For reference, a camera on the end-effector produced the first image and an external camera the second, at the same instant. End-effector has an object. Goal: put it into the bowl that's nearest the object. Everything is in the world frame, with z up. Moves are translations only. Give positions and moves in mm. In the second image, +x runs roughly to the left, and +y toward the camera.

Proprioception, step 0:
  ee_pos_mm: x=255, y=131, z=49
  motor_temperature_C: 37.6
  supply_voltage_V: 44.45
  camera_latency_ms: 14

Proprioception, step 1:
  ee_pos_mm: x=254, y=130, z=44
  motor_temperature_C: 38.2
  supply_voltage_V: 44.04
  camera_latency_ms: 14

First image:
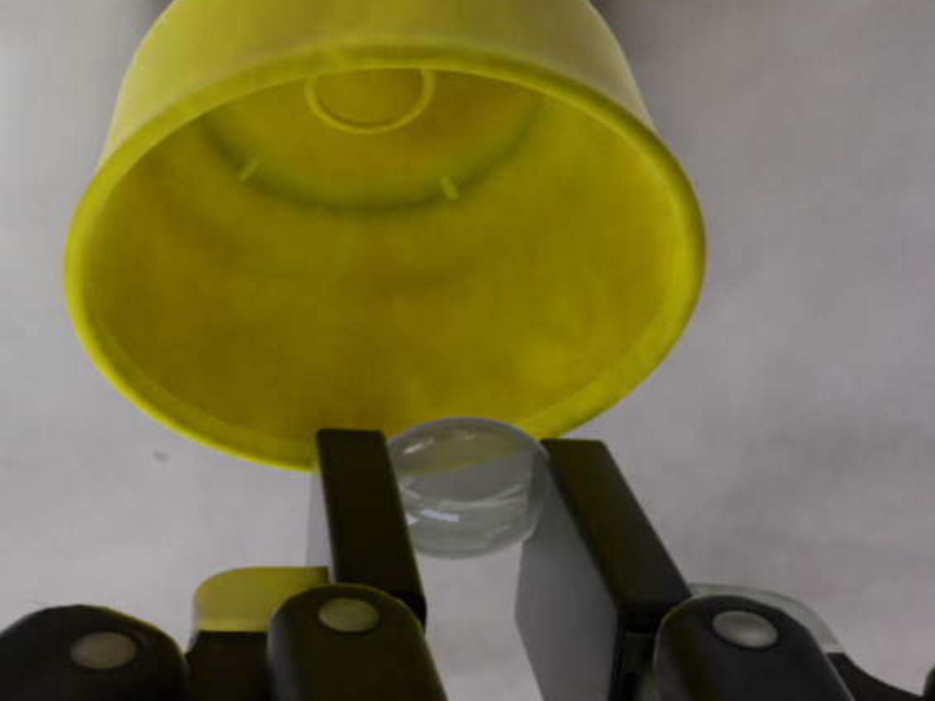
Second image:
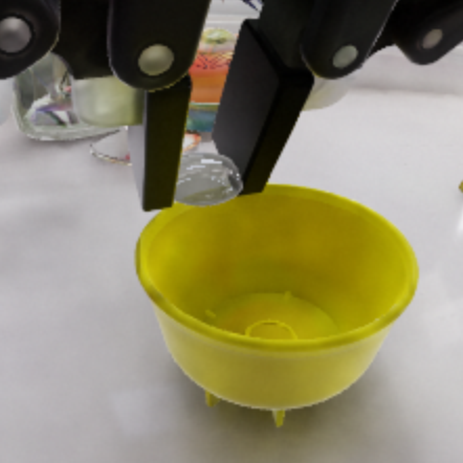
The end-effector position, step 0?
x=255, y=131, z=49
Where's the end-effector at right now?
x=254, y=130, z=44
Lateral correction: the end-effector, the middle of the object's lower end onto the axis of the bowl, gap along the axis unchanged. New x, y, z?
x=237, y=145, z=44
